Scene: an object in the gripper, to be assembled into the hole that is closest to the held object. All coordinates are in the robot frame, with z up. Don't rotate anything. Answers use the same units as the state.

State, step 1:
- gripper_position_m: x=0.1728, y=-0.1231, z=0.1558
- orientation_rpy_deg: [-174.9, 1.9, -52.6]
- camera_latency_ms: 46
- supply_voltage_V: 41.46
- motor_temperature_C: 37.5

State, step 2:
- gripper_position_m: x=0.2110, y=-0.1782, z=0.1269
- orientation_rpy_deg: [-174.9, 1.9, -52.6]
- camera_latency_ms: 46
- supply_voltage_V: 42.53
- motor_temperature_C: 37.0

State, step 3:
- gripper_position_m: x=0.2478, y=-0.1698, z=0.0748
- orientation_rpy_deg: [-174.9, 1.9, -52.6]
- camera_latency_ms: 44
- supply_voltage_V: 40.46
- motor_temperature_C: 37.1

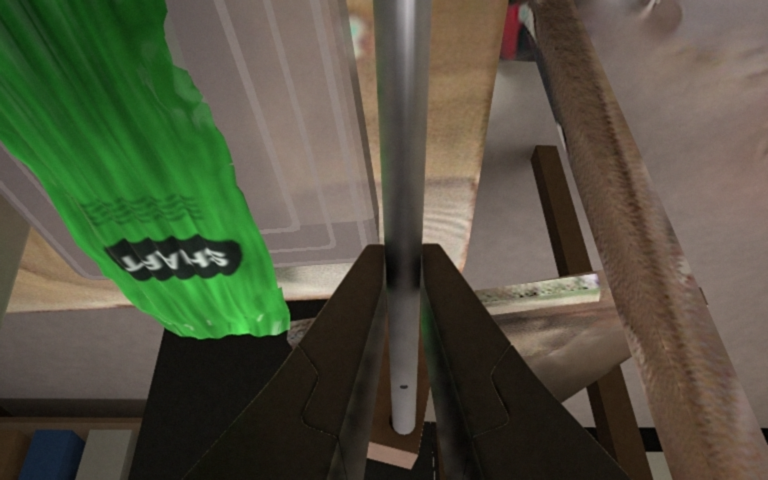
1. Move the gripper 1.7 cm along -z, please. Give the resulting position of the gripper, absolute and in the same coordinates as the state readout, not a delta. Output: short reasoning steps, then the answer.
Now at x=0.2478, y=-0.1698, z=0.0748
Move by x=0.0000, y=0.0000, z=-0.0170
x: 0.2478 + 0.0000 = 0.2478
y: -0.1698 + 0.0000 = -0.1698
z: 0.0748 - 0.0170 = 0.0578
=> x=0.2478, y=-0.1698, z=0.0578
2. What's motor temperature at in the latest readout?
37.1 C
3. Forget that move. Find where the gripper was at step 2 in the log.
x=0.2110, y=-0.1782, z=0.1269
